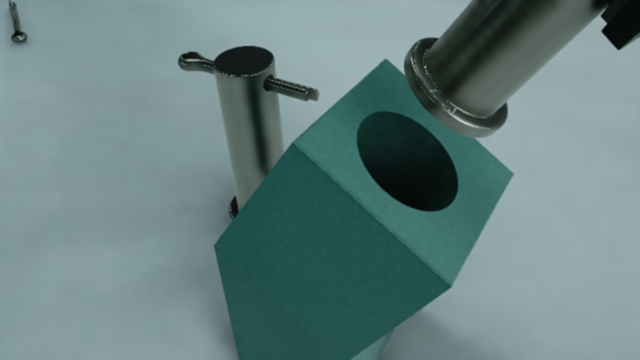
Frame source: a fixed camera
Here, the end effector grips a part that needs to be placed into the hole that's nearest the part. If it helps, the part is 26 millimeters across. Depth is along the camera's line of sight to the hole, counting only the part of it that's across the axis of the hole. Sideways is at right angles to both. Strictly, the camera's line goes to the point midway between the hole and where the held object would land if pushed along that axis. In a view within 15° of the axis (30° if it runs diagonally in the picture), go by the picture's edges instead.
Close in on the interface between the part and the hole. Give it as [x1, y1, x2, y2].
[280, 0, 600, 320]
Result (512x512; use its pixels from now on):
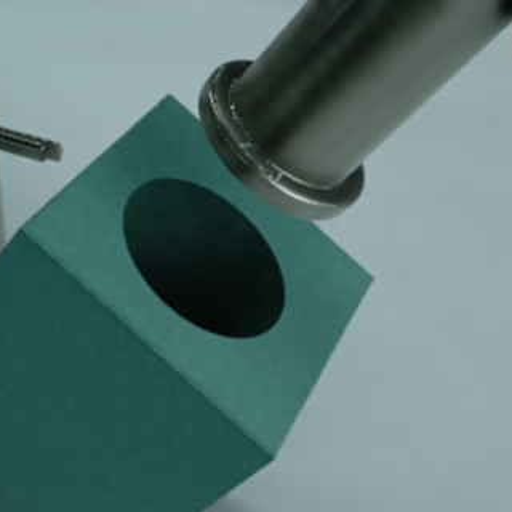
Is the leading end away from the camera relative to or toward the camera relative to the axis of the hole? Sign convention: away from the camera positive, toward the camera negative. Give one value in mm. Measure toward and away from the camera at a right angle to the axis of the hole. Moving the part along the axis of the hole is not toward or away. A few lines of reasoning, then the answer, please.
Leading end at (274, 146), hole at (206, 255)
Gap along the axis ≈ 18.4 mm
Pushed straight in, it lands at (199, 224)
Its miss has a component of 17.5 px away from the camera
Scale that way ≈ 4.11 px/mm
Offset = 17.5 / 4.11 = 4.3 mm
Answer: 4.3
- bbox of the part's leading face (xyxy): [196, 74, 350, 222]
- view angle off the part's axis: 60 degrees
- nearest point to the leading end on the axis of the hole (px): (283, 177)
